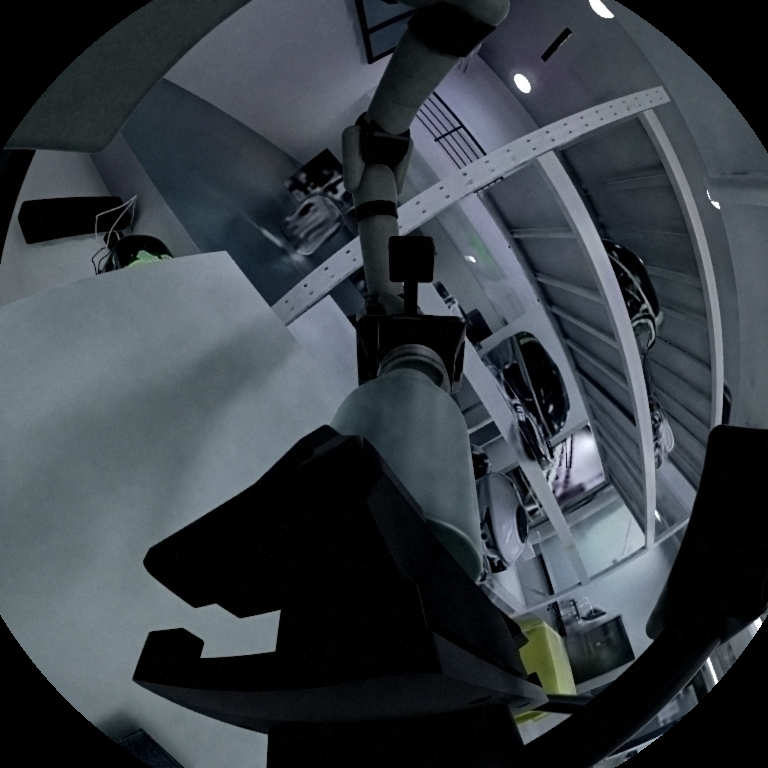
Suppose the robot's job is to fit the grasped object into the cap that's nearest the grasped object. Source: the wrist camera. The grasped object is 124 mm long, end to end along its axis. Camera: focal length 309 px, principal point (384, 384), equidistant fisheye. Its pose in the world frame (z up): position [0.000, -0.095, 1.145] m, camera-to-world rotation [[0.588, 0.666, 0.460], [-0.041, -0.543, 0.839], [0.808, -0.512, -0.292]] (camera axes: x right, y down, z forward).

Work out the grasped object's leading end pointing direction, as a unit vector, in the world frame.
[0.20, 0.98, 0.08]
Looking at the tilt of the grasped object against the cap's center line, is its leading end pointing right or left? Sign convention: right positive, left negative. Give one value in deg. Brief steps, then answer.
Leading end at (406, 397)
50 mm back along its center line: (398, 444)
If it were straight, that would be at (405, 441)
The difference has a component of 6.6 px left
At about 1.95 px/mm, that's 6.6 / 1.95 = 3.4 mm
Its tail end leans asin(3.4 / 50) = 4° that way, so its leading end points right
=> 4
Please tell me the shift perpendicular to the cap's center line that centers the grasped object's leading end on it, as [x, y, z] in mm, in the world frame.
[0.9, -0.2, 4.4]
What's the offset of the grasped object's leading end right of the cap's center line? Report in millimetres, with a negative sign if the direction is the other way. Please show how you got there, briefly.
Leading end at (406, 397), cap at (412, 392)
Gap along the axis ≈ 5.1 mm
Pushed straight in, it lands at (406, 394)
Its miss has a component of 6.3 px left
Scale that way ≈ 1.5 px/mm
Offset = 6.3 / 1.5 = 4.2 mm
=> -4.2
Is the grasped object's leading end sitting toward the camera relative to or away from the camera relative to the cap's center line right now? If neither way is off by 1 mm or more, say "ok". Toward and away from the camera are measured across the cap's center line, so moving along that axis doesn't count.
away
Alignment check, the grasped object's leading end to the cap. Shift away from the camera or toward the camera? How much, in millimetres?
toward, 1.7 mm
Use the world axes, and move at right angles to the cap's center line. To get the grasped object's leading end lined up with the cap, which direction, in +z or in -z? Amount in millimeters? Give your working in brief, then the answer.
Move right ≈ 4.2 mm, along [0.55, -0.11, 0.83]
Move away from the camera ≈ -1.7 mm, along [0.82, -0.16, -0.56]
z: 4.2 × 0.83 + -1.7 × -0.56 = 4.4 mm
=> +z, 4.4 mm
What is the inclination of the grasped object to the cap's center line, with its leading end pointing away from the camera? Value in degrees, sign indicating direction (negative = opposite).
-2
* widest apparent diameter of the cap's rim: 70 px
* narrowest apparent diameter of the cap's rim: 63 px
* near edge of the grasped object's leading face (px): (405, 368)
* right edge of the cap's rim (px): (447, 392)
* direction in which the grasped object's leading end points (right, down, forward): [0.14, -0.44, 0.89]
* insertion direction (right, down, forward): [0.07, -0.40, 0.91]
